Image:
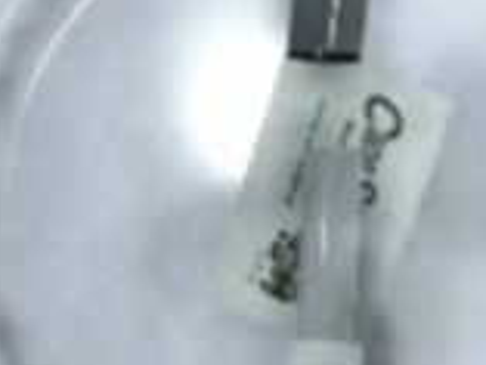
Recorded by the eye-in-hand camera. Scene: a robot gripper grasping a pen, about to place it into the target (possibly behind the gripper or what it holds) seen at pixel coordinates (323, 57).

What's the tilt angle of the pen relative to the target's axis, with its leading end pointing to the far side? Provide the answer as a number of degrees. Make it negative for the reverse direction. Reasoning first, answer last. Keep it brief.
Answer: If it were straight, the pen would be seen about 87° from end-on
It's seen about 72° from end-on
Its tail end leans 87 - 72 = 15° to the near side, so its leading end points to the far side
Answer: 15
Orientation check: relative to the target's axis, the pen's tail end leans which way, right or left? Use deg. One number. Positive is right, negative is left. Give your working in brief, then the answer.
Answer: Leading end at [333, 155]
30 mm back along its center line: [324, 312]
If it were straight, that would be at [314, 311]
The difference has a component of 9.1 px right
At about 5.16 px/mm, that's 9.1 / 5.16 = 1.8 mm
Its tail end leans asin(1.8 / 30) = 3° that way, so its leading end points left
Answer: 3
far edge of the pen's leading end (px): [332, 163]
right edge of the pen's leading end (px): [362, 155]
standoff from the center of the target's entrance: 17.7 mm
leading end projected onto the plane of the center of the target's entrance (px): [344, 54]
